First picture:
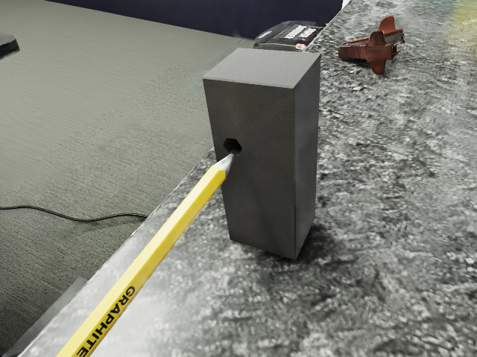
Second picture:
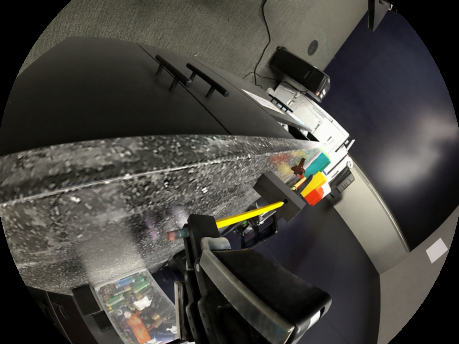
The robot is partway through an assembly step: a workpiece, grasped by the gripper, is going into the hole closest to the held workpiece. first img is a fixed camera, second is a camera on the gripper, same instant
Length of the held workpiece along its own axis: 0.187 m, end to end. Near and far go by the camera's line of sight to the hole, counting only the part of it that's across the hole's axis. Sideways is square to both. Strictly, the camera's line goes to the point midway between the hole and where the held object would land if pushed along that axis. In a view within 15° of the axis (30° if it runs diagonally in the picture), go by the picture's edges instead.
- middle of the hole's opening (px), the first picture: (232, 146)
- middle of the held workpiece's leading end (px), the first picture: (232, 154)
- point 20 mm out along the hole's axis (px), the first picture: (207, 176)
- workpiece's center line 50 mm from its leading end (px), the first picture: (151, 256)
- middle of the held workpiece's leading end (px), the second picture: (283, 202)
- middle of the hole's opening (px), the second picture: (285, 201)
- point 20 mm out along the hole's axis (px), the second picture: (280, 205)
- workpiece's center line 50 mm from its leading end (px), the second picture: (267, 208)
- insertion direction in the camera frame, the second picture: [0.64, -0.16, 0.75]
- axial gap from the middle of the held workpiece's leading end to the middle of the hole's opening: 0.42 cm
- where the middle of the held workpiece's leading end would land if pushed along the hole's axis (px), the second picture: (284, 201)
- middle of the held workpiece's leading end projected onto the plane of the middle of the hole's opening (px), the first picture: (237, 149)
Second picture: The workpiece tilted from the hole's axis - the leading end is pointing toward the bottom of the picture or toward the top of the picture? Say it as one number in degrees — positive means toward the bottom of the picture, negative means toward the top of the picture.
9
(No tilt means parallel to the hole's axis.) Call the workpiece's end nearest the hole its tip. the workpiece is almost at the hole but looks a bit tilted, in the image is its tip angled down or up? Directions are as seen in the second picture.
its tip is angled down.
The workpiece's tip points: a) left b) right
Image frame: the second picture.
b
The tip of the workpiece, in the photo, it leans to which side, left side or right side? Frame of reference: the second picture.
right
